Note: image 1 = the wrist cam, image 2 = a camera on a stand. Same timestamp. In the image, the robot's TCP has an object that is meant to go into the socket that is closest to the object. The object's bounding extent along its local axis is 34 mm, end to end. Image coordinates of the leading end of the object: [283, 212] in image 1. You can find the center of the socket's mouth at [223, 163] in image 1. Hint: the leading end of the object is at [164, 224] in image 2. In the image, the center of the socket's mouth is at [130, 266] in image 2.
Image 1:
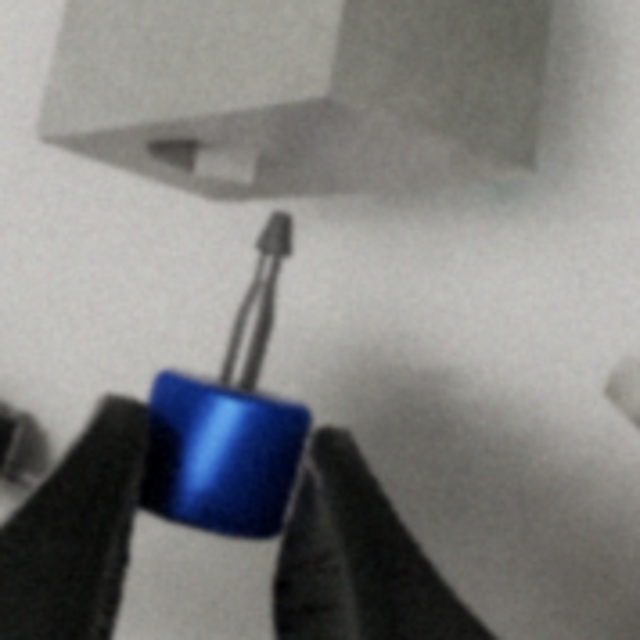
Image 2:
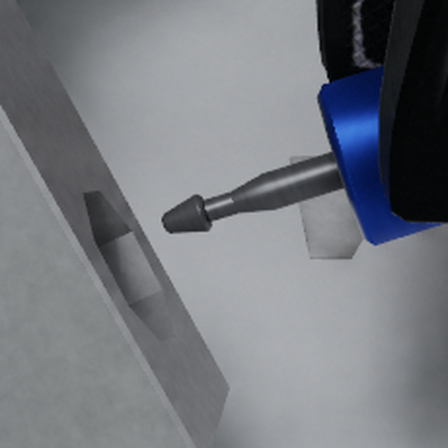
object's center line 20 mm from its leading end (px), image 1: [235, 390]
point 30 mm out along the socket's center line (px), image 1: [169, 441]
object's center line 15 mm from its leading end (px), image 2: [300, 181]
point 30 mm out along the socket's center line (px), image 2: [402, 138]
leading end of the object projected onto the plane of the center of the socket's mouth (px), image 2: [134, 238]
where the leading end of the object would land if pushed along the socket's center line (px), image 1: [288, 182]

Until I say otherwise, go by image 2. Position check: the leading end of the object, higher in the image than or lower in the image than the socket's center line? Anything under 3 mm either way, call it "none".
none

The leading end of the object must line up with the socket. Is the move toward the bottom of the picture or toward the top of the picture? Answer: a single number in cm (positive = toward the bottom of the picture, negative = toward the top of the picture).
0.24

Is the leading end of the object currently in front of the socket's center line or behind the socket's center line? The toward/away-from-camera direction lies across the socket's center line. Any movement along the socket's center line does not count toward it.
behind

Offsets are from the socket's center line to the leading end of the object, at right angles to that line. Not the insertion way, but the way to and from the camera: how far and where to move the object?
7.8 mm closer to the camera

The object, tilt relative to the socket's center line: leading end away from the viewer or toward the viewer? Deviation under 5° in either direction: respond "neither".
neither

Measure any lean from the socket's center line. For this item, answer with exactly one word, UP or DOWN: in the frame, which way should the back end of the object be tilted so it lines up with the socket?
UP

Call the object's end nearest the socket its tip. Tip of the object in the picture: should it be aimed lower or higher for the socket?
lower

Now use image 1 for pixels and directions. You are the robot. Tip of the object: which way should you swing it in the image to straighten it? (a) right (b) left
b
